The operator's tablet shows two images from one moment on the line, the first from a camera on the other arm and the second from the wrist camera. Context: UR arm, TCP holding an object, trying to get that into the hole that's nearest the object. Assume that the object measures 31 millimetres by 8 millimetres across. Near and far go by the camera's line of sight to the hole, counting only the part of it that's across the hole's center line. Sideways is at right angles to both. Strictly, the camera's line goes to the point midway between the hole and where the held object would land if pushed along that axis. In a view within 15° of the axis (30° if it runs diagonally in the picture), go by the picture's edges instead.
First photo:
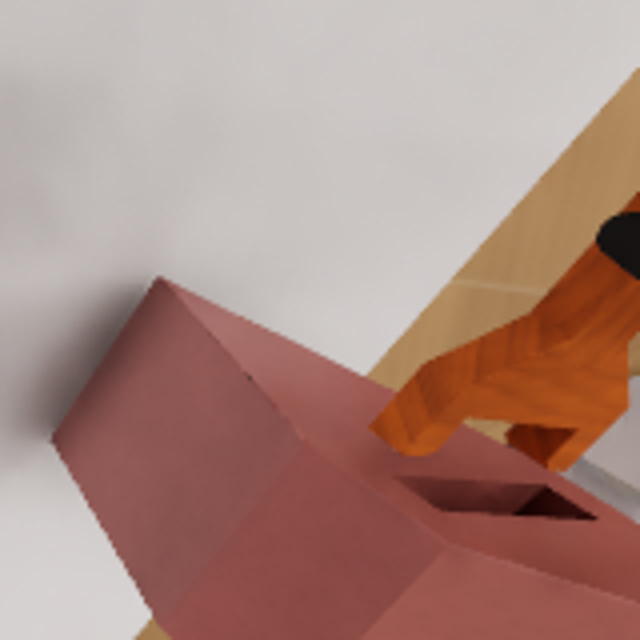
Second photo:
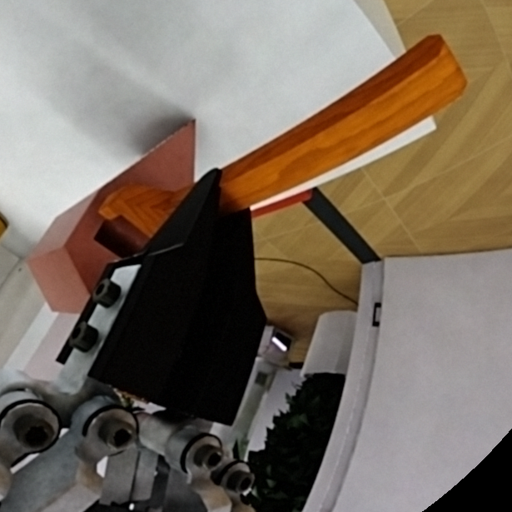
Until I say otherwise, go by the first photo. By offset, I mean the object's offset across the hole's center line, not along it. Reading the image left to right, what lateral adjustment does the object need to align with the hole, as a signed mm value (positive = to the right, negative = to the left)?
+7 mm
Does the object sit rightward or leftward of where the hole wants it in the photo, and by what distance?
Leftward, 7 mm
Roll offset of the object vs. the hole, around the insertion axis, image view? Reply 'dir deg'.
cw 4
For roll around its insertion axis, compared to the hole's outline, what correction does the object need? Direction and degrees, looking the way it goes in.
Counterclockwise 4°
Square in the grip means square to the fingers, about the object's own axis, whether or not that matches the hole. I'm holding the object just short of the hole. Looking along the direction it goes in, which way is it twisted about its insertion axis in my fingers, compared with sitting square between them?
Clockwise
